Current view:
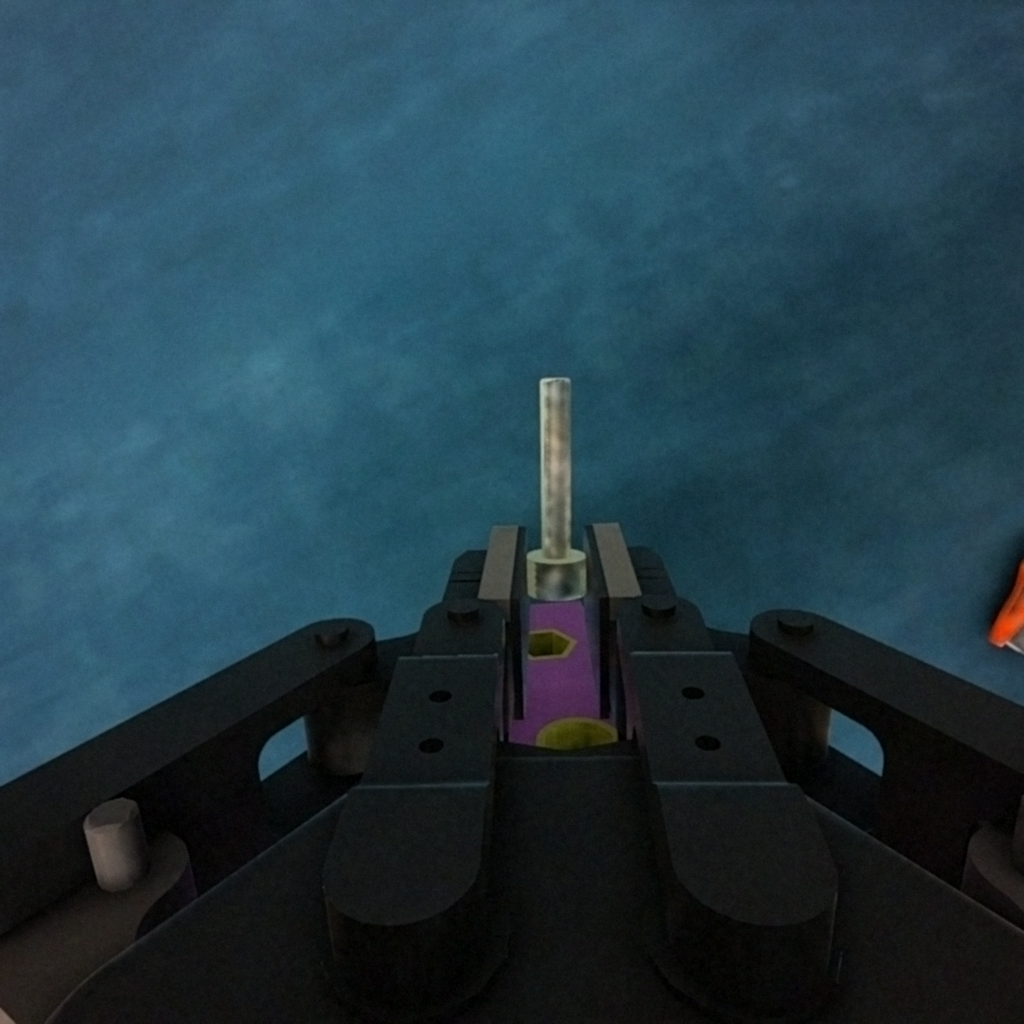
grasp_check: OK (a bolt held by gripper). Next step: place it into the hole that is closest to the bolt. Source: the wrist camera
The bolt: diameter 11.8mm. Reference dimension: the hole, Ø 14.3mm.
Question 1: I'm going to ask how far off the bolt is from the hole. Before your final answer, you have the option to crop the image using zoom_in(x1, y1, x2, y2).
zoom_in(270, 330, 780, 840)
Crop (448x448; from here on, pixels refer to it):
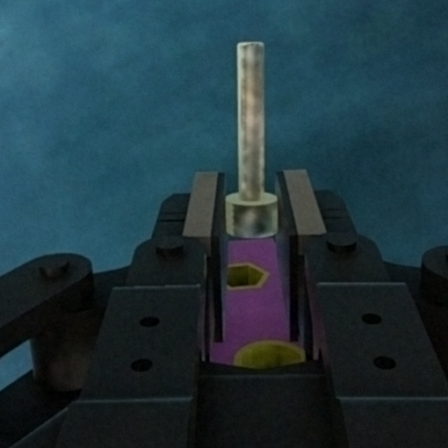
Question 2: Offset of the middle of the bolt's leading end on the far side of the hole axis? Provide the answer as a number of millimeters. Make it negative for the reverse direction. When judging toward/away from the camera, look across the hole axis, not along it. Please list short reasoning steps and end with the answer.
Leading end at [251, 230], hole at [272, 361]
Gap along the axis ≈ 30.8 mm
Pushed straight in, it lands at [252, 348]
Its miss has a component of 12.5 px farther from the camera
Scale that way ≈ 2.46 px/mm
Offset = 12.5 / 2.46 = 5.1 mm
=> +5.1
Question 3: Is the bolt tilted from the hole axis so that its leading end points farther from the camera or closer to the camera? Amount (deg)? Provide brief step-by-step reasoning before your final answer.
Leading end at [251, 230]
30 mm back along its center line: [250, 97]
If it were straight, that would be at [251, 100]
The difference has a component of 3.7 px farther from the camera
At about 1.08 px/mm, that's 3.7 / 1.08 = 3.4 mm
Its back end leans asin(3.4 / 30) = 7° that way, so its leading end points closer to the camera
=> 7° closer
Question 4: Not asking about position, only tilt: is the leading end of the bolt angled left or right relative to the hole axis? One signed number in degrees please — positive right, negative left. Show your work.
Leading end at [251, 230]
30 mm back along its center line: [250, 97]
If it were straight, that would be at [251, 100]
The difference has a component of 0.4 px left
At about 4.68 px/mm, that's 0.4 / 4.68 = 0.1 mm
Its back end leans asin(0.1 / 30) = 0° that way
=> 0
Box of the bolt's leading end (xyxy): [225, 222, 278, 238]
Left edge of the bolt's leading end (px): [225, 230]
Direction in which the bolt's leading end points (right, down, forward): [0.02, 0.98, 0.20]
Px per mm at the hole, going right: 4.3
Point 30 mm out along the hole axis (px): [272, 243]
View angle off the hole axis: 56°
